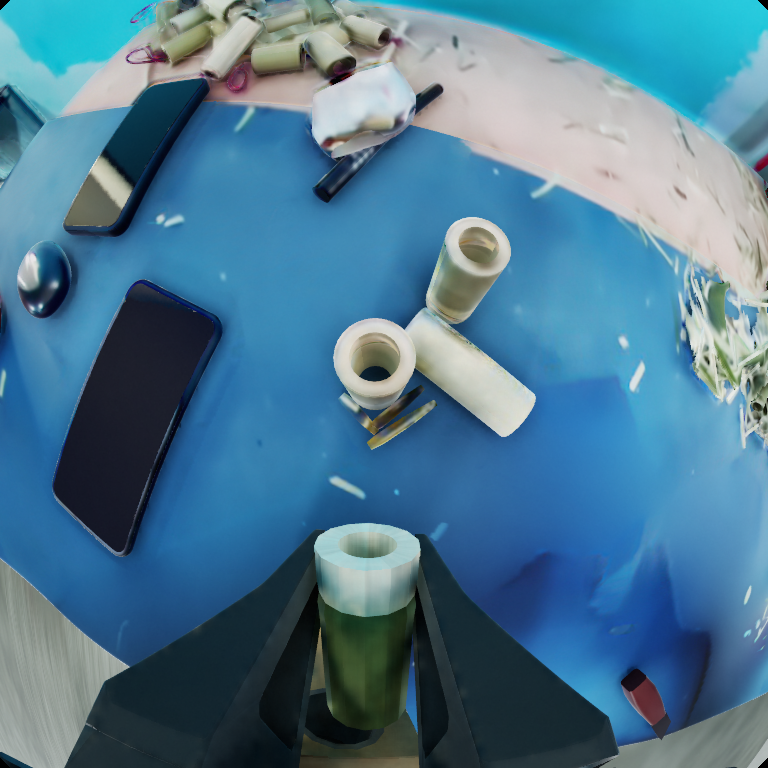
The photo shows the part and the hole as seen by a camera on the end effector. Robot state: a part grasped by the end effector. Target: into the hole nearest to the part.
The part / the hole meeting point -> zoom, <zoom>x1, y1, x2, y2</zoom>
<zoom>170, 398, 540, 768</zoom>
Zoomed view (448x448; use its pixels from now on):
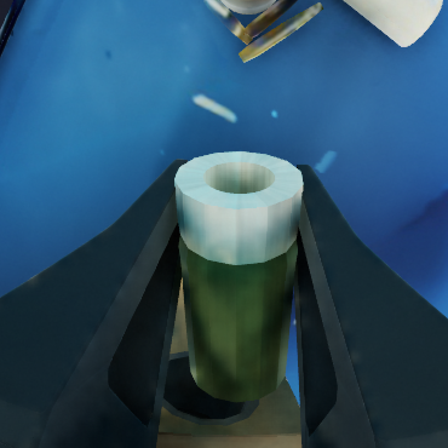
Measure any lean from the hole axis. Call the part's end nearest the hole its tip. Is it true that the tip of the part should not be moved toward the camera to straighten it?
No
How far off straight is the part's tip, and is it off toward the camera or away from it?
12°, away from the camera
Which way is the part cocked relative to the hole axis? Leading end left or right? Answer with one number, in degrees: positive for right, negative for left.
+12
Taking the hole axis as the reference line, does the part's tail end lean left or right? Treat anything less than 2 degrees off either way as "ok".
left
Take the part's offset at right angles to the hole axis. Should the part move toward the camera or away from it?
toward
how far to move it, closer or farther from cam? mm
closer, 1 mm
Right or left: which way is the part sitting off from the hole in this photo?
right
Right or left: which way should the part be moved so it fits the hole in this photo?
left
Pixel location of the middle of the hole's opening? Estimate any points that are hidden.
(203, 386)
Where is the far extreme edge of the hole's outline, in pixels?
(214, 359)
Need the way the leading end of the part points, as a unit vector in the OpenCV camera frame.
[-0.02, 1.00, 0.04]
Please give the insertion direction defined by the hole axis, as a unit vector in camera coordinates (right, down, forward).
[-0.25, 0.96, -0.13]
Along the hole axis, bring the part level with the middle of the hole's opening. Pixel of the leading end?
(229, 390)
